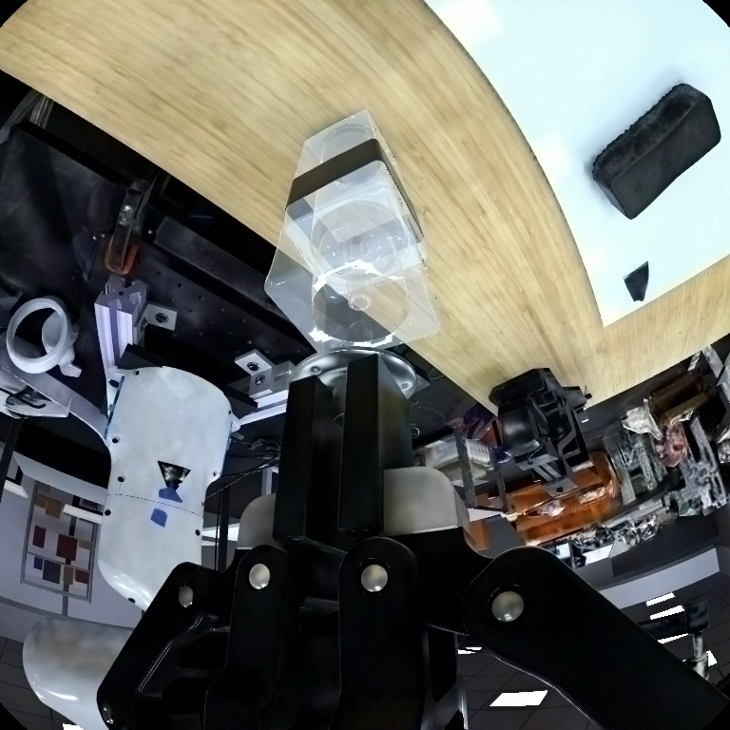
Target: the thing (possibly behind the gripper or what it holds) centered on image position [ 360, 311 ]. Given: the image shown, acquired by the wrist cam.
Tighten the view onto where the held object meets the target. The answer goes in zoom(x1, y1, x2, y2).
zoom(150, 140, 500, 490)
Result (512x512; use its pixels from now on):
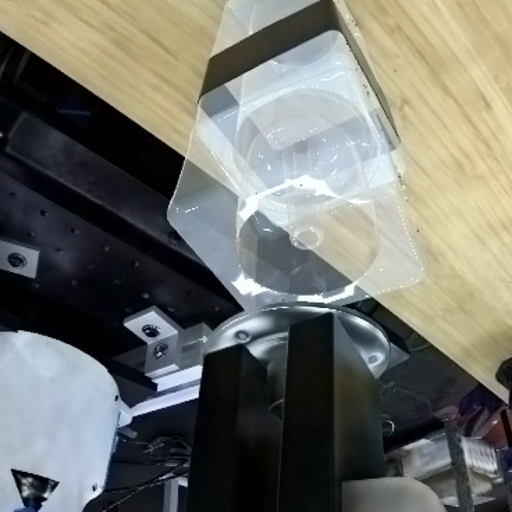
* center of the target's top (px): (307, 250)
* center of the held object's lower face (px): (296, 358)
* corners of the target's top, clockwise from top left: (158, 214), (379, 131), (432, 283), (260, 331)
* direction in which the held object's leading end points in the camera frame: [-0.06, -0.82, 0.58]
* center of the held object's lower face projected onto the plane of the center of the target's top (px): (291, 229)
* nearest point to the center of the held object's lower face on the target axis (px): (316, 376)
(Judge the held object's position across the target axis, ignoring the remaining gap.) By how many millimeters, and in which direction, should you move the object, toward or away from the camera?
6 mm away from the camera
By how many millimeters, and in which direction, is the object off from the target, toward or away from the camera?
6 mm toward the camera
